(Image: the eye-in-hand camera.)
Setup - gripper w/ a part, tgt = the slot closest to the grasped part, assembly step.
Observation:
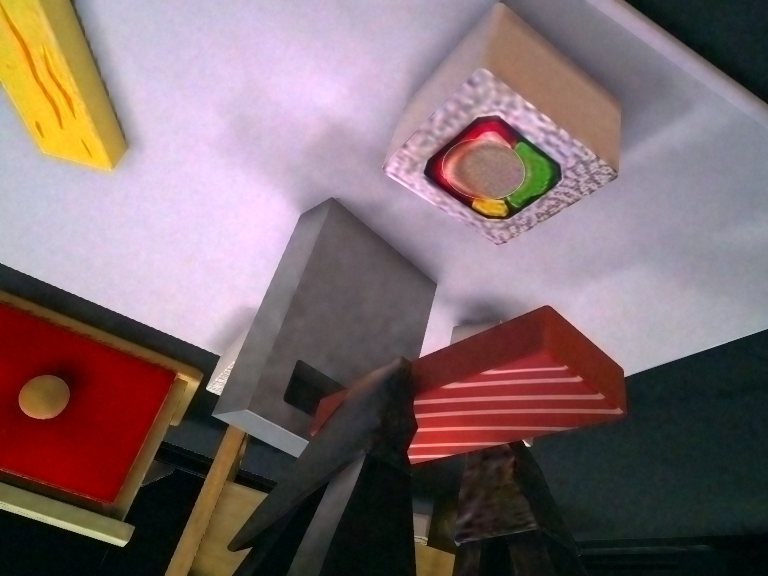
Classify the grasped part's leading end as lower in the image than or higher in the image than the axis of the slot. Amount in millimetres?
lower, 10.5 mm
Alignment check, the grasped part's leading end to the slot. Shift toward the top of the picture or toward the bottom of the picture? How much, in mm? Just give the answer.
up, 10.5 mm
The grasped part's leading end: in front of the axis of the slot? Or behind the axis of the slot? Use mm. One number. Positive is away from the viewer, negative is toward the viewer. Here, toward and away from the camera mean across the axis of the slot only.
+2.9
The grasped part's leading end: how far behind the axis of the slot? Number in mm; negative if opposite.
+2.9
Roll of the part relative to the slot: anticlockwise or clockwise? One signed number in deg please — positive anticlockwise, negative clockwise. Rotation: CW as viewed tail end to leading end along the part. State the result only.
-2
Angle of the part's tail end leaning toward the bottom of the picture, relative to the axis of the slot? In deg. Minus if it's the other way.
-8
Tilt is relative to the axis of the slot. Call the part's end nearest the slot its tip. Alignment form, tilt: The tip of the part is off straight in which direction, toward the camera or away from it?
The tip is off straight by 2° away from the camera.
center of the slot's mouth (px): (326, 400)
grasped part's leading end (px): (349, 435)
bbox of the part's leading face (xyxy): [307, 398, 387, 472]
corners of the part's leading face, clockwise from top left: (319, 398), (387, 436), (379, 472), (307, 434)
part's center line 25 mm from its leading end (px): (409, 417)
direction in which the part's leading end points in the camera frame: [-0.63, 0.37, 0.69]
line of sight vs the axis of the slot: 38 degrees
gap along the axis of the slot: 4.9 mm
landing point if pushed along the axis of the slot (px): (338, 436)
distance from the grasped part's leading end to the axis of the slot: 10.9 mm
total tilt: 8 degrees
